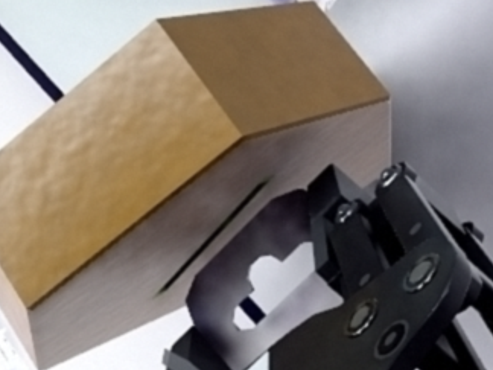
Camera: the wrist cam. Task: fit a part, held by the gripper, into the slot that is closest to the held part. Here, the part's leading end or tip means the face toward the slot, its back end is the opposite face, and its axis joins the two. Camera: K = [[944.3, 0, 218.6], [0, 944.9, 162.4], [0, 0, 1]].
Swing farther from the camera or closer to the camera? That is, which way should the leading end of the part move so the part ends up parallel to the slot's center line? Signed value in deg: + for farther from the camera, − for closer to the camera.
3
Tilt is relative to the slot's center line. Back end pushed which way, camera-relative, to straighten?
Toward the camera.
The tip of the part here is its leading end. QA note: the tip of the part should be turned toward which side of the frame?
Right
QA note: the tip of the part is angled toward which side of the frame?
Left
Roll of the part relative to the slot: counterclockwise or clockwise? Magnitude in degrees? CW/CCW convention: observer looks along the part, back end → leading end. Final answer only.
clockwise, 20°
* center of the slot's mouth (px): (209, 240)
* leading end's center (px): (234, 237)
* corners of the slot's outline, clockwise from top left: (258, 184), (269, 180), (166, 290), (155, 294)
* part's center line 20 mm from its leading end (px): (297, 309)
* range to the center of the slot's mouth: 20.1 cm
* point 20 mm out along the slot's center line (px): (263, 318)
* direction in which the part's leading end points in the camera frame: [-0.65, -0.72, 0.23]
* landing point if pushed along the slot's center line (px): (226, 226)
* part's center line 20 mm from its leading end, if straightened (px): (289, 315)
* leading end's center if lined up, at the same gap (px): (217, 251)
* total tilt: 7°
